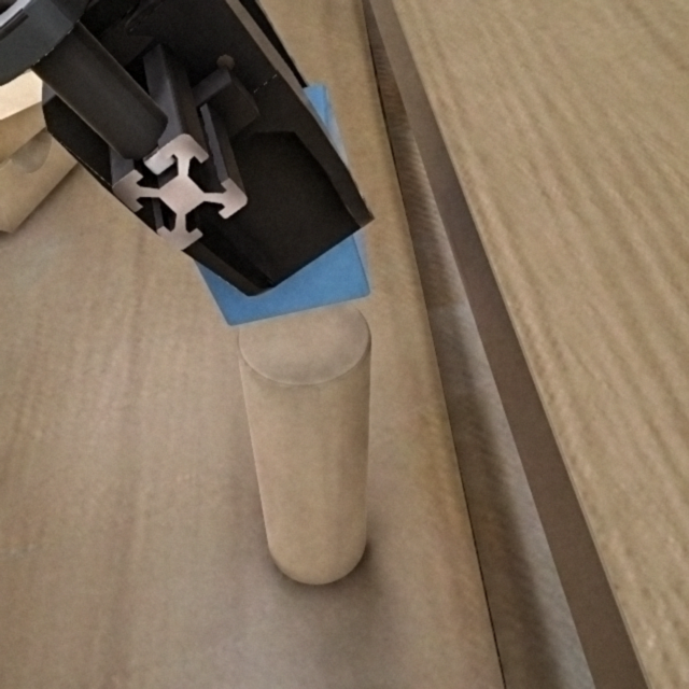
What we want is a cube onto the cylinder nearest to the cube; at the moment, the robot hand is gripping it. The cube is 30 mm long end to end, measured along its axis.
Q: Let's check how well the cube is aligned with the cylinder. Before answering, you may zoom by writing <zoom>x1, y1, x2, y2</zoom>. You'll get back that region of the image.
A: <zoom>140, 160, 410, 430</zoom>
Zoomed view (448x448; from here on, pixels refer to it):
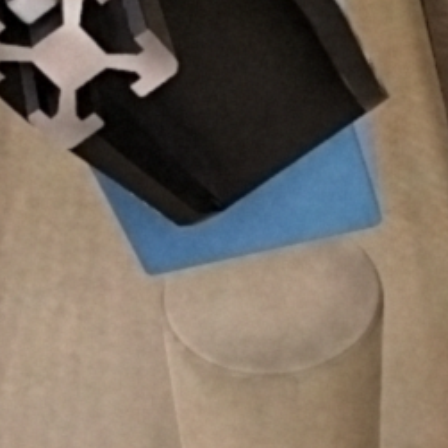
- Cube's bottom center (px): (262, 175)
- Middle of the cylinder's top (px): (271, 289)
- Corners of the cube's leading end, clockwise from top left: (156, 129), (368, 79), (385, 227), (145, 280)
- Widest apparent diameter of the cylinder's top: 223 px
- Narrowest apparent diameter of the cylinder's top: 163 px
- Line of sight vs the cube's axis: 51°
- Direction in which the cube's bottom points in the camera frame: [0.25, 0.65, 0.72]
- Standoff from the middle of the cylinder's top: 19.6 mm
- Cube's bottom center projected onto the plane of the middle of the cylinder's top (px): (270, 287)
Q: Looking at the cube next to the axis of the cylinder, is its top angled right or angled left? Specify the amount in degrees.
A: 14° left
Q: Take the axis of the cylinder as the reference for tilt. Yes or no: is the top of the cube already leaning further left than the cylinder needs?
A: yes
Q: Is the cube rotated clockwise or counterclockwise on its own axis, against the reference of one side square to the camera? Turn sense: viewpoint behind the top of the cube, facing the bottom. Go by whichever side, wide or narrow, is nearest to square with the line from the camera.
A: Clockwise
